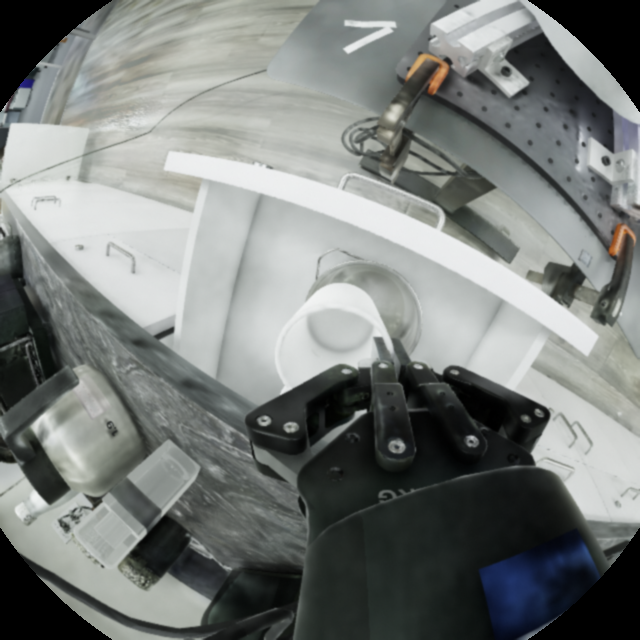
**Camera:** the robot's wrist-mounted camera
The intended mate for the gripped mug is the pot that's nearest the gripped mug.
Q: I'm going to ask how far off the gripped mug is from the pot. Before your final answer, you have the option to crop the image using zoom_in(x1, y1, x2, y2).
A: zoom_in(240, 210, 460, 430)
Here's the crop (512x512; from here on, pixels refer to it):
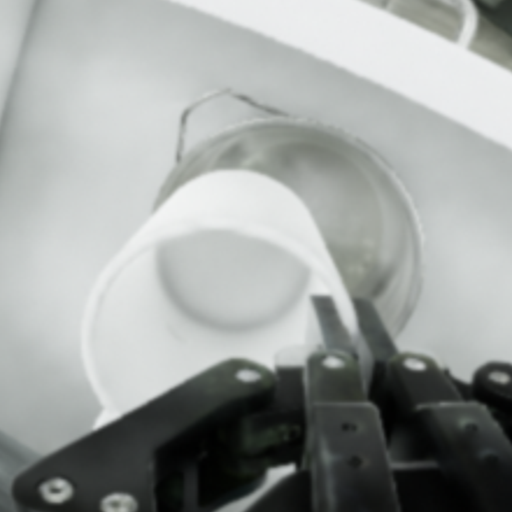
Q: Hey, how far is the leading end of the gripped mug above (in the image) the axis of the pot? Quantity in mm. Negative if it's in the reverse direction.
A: 10.5
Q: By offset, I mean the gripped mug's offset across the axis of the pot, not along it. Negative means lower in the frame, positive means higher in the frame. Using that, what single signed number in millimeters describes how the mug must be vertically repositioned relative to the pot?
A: -10.5 mm
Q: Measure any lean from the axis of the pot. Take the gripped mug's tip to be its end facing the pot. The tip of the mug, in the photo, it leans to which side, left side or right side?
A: left
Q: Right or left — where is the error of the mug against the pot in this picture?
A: Left
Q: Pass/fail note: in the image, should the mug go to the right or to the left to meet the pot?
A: To the right
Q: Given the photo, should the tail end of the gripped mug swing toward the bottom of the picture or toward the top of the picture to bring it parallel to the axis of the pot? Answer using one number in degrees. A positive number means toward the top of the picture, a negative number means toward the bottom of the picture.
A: 0.5
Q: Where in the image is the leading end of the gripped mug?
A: (234,253)
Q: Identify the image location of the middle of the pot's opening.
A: (281,260)
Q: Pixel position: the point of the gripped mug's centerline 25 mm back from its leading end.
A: (230,276)
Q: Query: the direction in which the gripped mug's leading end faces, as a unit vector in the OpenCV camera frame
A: [0.12, -0.32, 0.94]
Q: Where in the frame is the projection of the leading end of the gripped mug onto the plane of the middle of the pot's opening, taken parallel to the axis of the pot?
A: (249,233)
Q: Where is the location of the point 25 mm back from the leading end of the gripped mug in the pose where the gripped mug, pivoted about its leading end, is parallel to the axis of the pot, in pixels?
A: (217,274)
